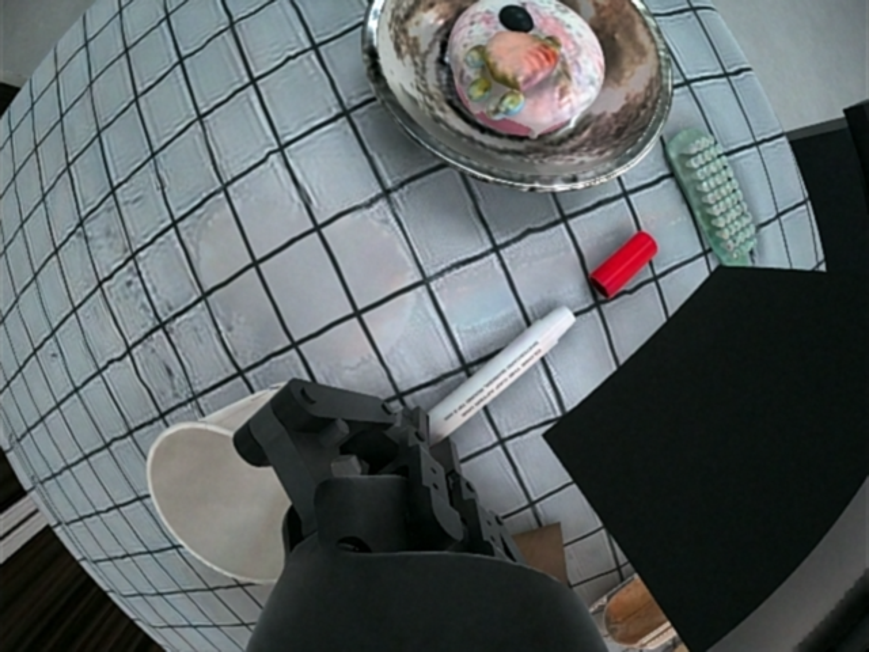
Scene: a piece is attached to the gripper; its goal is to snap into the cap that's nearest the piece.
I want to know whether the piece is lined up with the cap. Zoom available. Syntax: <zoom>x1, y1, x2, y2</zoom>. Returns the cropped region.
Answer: <zoom>490, 260, 640, 410</zoom>
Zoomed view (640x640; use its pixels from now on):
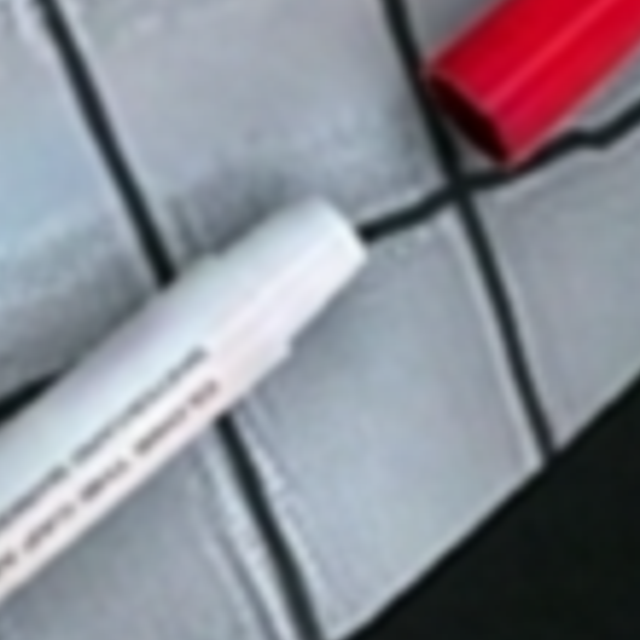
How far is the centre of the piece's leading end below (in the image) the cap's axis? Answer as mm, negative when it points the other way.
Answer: -1
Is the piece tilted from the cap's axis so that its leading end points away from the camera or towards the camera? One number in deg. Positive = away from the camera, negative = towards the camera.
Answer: 5
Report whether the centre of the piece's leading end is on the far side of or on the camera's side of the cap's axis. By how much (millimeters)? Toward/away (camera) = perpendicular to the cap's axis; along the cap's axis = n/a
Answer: Hard to tell from this view: somewhere between 6 mm to the camera's side and 6 mm to the far side. A closer look or another angle would help.
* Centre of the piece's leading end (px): [336, 224]
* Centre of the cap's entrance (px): [466, 118]
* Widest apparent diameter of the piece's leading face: 95 px
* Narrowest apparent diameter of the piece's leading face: 23 px
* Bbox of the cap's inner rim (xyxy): [427, 73, 506, 162]
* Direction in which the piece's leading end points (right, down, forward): [0.76, -0.65, -0.04]
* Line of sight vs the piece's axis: 76 degrees
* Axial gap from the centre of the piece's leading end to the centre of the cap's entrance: 20 mm
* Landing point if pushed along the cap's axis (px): [458, 116]
